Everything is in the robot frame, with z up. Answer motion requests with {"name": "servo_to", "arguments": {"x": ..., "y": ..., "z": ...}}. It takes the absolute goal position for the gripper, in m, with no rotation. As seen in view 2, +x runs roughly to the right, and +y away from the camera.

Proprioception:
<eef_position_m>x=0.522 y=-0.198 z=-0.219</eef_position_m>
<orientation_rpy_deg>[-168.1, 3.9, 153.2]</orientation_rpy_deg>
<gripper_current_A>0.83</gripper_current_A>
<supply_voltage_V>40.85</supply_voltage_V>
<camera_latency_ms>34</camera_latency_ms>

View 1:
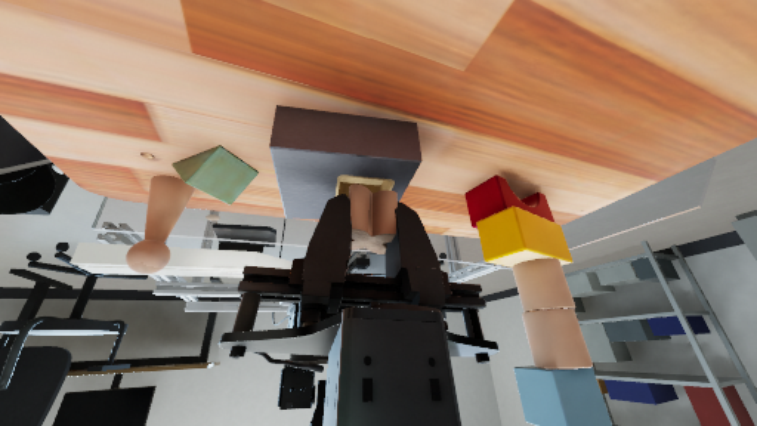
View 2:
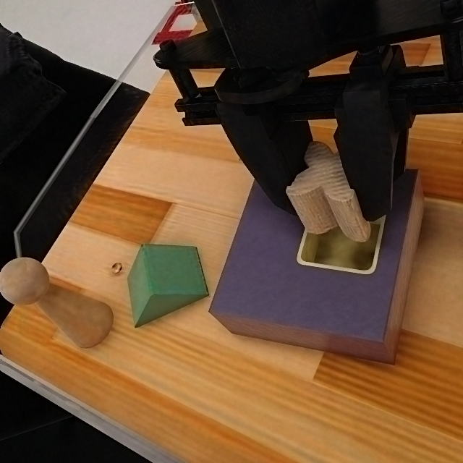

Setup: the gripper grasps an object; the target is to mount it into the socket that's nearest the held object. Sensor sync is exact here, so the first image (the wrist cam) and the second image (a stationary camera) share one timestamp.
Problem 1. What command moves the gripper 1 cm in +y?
{"name": "servo_to", "arguments": {"x": 0.522, "y": -0.188, "z": -0.219}}
